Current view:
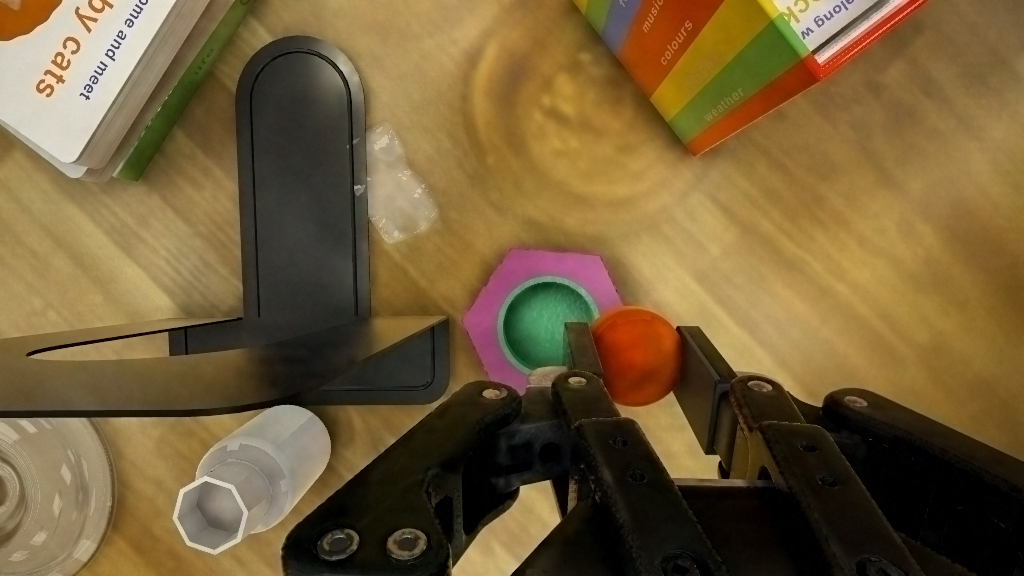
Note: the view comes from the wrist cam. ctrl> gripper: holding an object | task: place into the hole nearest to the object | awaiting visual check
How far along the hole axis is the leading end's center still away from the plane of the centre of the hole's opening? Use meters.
Unclear from nearly end-on: probably 0.0270 to 0.0490 m. A look from the side would settle it.
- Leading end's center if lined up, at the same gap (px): [553, 342]
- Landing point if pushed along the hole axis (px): [611, 336]
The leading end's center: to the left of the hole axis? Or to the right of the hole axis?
Right
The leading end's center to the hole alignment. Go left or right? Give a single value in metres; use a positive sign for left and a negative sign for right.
0.0235
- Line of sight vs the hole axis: 8°
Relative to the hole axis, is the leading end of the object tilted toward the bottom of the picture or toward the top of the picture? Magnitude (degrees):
1° up
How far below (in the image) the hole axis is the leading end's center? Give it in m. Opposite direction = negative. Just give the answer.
0.0031
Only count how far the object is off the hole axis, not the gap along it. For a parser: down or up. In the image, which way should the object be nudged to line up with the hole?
up
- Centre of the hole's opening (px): [549, 328]
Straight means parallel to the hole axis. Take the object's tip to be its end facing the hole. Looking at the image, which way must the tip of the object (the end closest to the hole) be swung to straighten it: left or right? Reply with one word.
right
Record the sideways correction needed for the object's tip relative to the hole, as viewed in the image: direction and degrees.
Right, 3°
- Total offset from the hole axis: 0.0237 m
